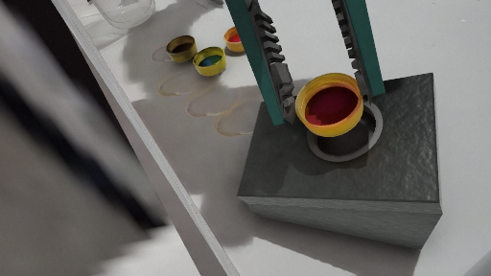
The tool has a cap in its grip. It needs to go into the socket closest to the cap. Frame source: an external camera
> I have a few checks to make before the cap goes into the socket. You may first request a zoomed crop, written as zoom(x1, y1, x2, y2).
zoom(270, 70, 400, 200)
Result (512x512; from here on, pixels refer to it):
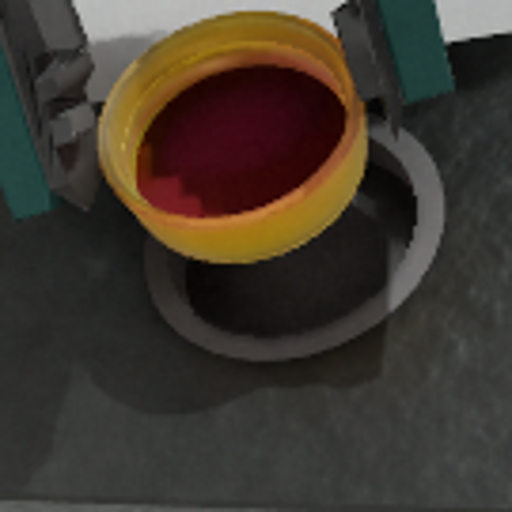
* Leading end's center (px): (246, 167)
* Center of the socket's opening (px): (284, 227)
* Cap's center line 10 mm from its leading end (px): (224, 114)
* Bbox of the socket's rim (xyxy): [166, 126, 416, 337]
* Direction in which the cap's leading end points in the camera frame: [0.44, 0.47, 0.76]
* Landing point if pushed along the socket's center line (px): (275, 214)

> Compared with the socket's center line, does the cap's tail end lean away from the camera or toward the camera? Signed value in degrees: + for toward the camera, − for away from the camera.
5

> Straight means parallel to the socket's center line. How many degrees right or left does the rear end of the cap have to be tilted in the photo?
5° left.

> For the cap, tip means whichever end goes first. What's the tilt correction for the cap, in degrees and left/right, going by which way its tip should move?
5° right

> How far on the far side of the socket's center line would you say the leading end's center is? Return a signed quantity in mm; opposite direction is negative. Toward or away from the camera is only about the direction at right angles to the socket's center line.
2.2
